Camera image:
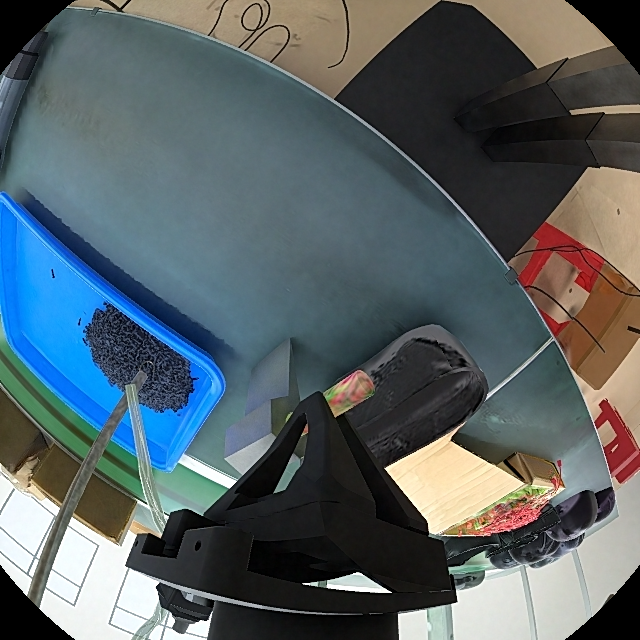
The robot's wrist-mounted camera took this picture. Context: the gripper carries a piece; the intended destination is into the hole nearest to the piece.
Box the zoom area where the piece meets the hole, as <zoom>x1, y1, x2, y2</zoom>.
<zoom>270, 360, 400, 490</zoom>
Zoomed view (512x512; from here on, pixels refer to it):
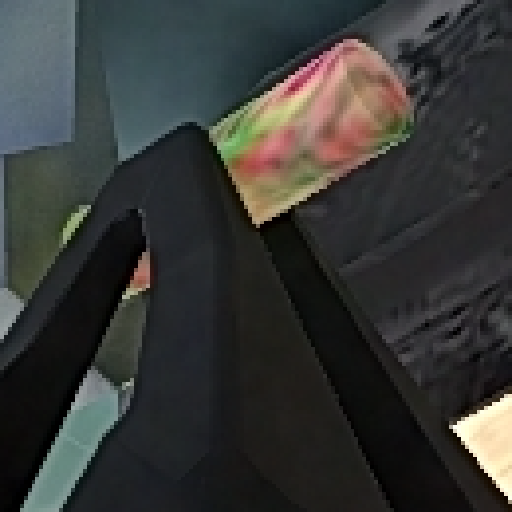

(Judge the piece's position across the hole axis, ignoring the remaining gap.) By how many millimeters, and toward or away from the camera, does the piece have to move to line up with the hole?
4 mm away from the camera.

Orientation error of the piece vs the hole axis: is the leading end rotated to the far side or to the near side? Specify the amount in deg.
near side, 3.1°

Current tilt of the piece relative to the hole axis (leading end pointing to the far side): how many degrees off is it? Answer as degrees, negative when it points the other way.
-3.1

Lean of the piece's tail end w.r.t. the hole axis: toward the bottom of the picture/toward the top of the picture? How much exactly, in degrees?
up, 0.1°

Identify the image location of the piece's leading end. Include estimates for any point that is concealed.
(95, 260)

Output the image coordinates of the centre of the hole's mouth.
(105, 255)

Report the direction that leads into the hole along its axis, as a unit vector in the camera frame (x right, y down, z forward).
[-0.70, 0.59, 0.40]

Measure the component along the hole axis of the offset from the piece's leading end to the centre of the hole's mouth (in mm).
2 mm

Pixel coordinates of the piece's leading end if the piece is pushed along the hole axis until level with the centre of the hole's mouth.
(87, 264)
